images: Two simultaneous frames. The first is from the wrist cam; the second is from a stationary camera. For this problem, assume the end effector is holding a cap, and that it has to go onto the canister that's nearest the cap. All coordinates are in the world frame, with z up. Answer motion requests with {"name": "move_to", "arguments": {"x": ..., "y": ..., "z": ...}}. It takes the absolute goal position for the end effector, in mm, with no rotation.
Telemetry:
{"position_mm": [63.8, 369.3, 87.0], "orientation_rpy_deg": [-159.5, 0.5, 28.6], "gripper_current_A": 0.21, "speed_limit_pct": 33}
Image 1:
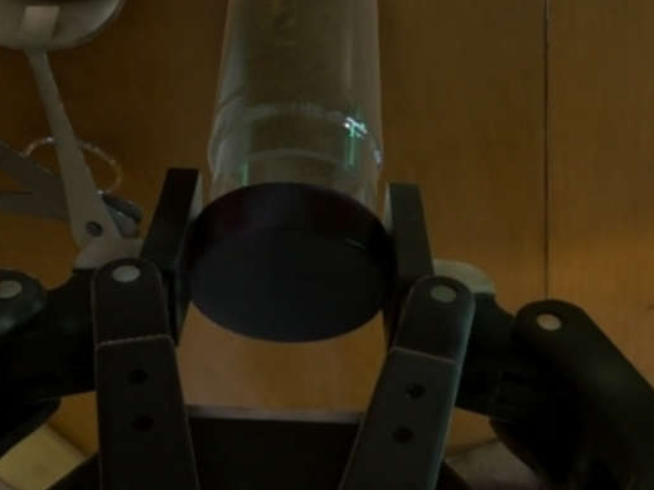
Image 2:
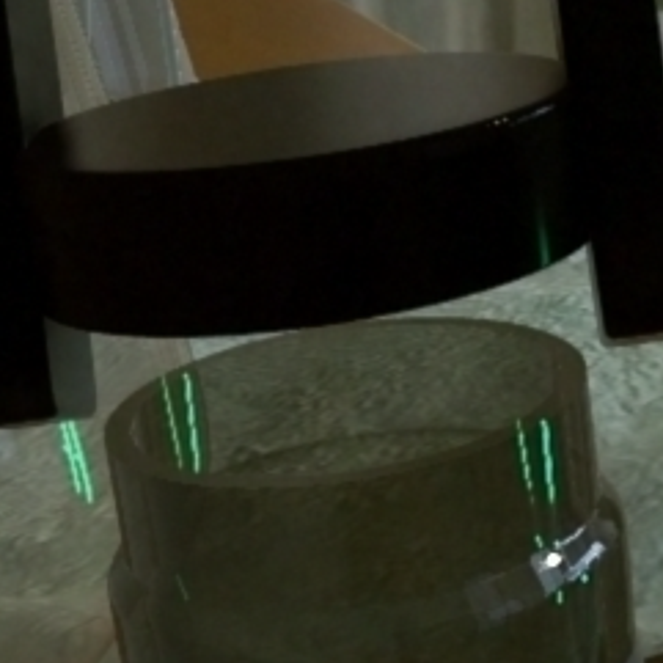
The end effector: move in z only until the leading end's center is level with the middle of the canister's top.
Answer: {"name": "move_to", "arguments": {"x": 63.8, "y": 369.3, "z": 75.3}}
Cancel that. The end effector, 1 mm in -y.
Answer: {"name": "move_to", "arguments": {"x": 63.8, "y": 368.3, "z": 87.0}}
